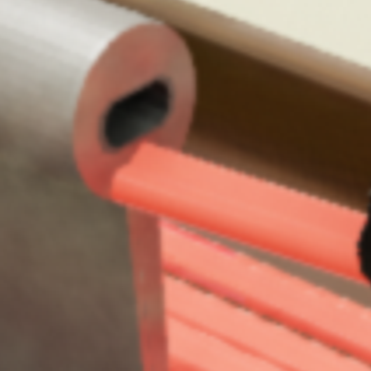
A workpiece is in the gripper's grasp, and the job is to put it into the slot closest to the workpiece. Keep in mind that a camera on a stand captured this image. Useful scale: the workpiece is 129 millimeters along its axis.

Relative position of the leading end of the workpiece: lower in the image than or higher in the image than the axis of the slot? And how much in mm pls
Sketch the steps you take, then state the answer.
Leading end at (130, 171), slot at (137, 114)
Gap along the axis ≈ 1.6 mm
Pushed straight in, it lands at (113, 164)
Its miss has a component of 55.8 px down in the image
Scale that way ≈ 13.0 px/mm
Offset = 55.8 / 13.0 = 4.3 mm
=> Lower, 4.3 mm
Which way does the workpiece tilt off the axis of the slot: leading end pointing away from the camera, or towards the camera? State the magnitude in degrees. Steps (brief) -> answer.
If it were straight, the workpiece would be seen about 54° from end-on
It's seen about 71° from end-on
Its back end leans 71 - 54 = 17° away from the camera, so its leading end points towards the camera
=> Towards, 17°
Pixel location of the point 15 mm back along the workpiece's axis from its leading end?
(315, 232)
